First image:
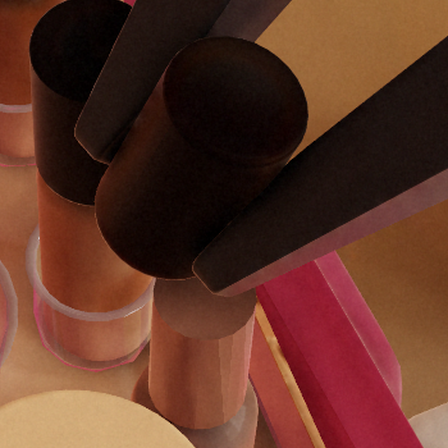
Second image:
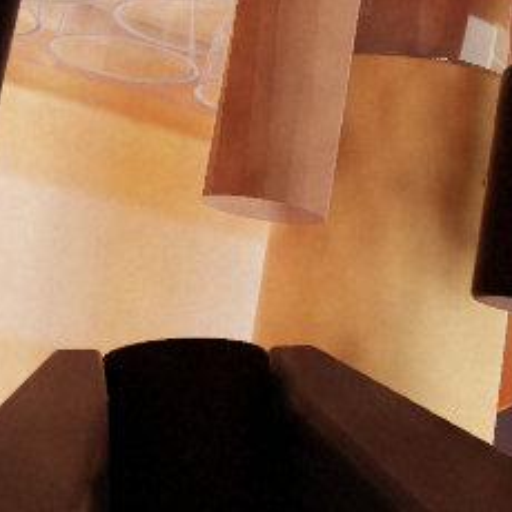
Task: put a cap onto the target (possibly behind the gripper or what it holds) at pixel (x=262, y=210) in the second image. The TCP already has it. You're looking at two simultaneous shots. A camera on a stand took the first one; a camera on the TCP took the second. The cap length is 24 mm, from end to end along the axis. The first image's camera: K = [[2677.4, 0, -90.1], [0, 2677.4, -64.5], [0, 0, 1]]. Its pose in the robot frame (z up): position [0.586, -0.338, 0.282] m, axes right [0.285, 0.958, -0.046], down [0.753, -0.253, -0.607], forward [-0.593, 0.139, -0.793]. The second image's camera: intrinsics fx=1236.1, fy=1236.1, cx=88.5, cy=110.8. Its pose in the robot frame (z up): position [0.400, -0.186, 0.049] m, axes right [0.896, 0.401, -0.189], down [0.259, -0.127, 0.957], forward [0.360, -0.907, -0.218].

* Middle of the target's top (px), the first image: [204, 294]
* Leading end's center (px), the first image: [161, 218]
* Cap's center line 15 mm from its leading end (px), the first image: [207, 146]
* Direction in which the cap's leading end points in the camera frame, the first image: [-0.23, 0.56, 0.79]
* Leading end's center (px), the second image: [184, 354]
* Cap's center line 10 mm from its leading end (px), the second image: [190, 474]
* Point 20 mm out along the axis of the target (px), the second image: [224, 445]
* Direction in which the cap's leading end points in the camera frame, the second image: [-0.02, -0.92, 0.40]
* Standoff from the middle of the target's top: 13.2 mm
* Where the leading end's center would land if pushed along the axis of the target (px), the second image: [209, 205]
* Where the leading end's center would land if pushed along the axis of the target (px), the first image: [157, 283]

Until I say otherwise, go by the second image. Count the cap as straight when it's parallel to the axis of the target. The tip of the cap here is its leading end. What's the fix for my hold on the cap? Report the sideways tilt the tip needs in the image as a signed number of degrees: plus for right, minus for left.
13°

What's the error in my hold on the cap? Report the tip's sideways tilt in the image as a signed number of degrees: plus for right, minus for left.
-13°

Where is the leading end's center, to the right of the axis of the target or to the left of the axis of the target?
Left

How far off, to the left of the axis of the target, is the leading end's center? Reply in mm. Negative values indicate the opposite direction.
4.6

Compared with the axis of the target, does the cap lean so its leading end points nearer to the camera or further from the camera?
Further

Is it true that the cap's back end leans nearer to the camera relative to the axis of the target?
Yes

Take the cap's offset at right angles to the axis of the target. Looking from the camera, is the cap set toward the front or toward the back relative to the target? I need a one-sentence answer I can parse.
It is set toward the back.

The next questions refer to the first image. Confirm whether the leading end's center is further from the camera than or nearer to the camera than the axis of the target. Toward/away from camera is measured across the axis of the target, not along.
Further

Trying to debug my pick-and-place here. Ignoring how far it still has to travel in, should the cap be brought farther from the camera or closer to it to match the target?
Closer
